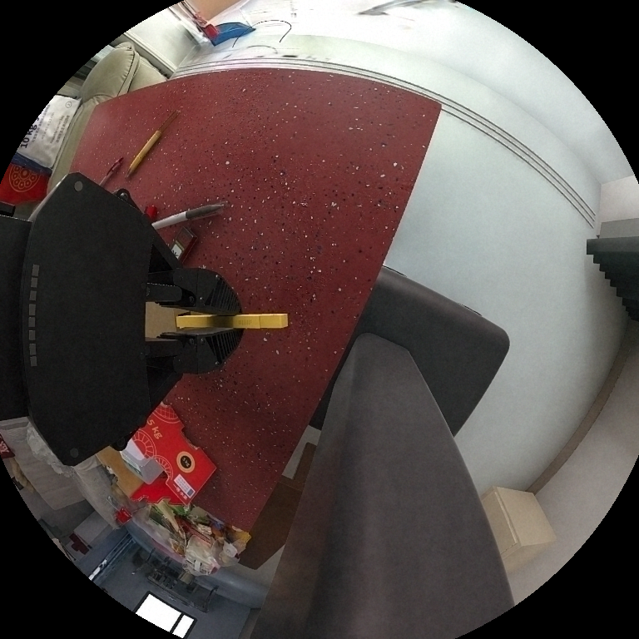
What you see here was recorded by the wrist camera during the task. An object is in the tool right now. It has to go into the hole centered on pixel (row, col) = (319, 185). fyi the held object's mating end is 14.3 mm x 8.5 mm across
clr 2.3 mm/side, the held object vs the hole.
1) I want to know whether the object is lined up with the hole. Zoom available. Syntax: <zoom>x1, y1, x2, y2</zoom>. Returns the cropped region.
<zoom>130, 270, 250, 390</zoom>
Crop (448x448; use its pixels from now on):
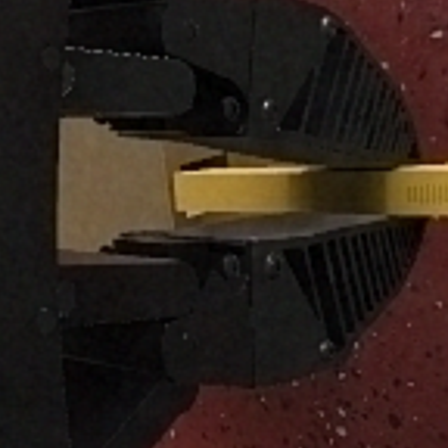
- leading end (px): (195, 189)
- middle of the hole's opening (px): (207, 184)
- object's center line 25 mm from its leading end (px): (266, 189)
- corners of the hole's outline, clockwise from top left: (179, 165), (226, 152), (233, 202), (187, 217)
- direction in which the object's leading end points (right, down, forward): [-0.96, 0.00, 0.28]
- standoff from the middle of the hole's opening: 7.5 mm
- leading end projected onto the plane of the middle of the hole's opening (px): (173, 189)
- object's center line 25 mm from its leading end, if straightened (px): (273, 186)
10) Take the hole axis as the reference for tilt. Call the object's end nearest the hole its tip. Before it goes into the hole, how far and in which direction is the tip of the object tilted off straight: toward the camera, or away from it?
6° away from the camera
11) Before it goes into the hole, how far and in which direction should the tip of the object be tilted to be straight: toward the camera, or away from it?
6° toward the camera
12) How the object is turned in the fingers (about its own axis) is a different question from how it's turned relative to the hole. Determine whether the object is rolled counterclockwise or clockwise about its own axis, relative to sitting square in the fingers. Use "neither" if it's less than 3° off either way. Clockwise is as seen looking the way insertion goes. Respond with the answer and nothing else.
counterclockwise
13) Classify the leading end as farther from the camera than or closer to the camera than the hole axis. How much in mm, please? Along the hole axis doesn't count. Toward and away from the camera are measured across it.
12.8 mm closer
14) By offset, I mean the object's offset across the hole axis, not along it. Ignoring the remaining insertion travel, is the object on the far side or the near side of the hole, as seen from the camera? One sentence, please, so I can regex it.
It is on the near side.
